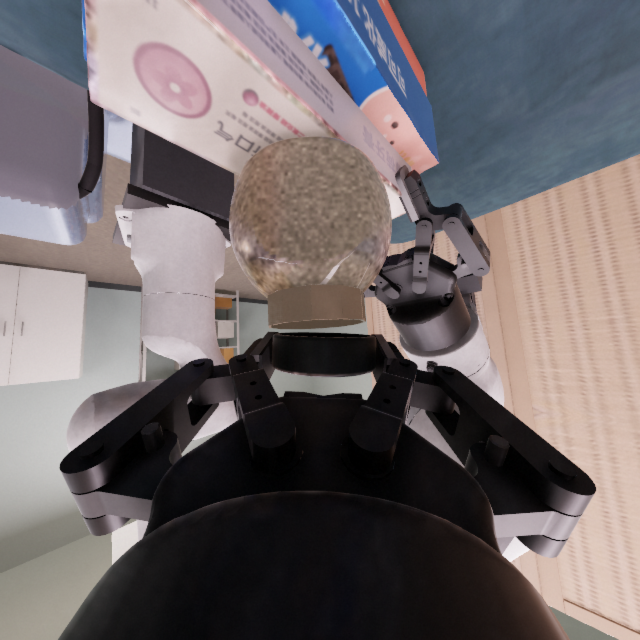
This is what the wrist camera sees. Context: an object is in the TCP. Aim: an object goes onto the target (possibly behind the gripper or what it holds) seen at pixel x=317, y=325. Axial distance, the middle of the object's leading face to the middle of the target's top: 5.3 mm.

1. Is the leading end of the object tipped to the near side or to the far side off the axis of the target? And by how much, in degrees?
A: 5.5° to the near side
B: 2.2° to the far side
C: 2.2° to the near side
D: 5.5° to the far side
A
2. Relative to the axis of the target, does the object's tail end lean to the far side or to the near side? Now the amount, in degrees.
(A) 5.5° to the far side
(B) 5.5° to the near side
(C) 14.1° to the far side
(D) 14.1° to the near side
A
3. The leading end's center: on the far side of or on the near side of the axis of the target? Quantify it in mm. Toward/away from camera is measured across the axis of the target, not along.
Unclear from this view: somewhere between 6 mm to the near side and 21 mm to the far side. I'd look again from closer, or from another side.
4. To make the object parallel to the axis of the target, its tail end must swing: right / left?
right
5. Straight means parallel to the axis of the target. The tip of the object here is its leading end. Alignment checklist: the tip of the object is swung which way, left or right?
right
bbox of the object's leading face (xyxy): [273, 332, 376, 337]
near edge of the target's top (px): (315, 319)
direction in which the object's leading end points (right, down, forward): [0.02, -1.00, 0.02]
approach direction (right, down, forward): [-0.06, -0.99, 0.11]
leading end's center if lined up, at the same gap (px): (317, 333)
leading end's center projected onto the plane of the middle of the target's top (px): (323, 326)
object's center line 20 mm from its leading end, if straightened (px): (326, 365)
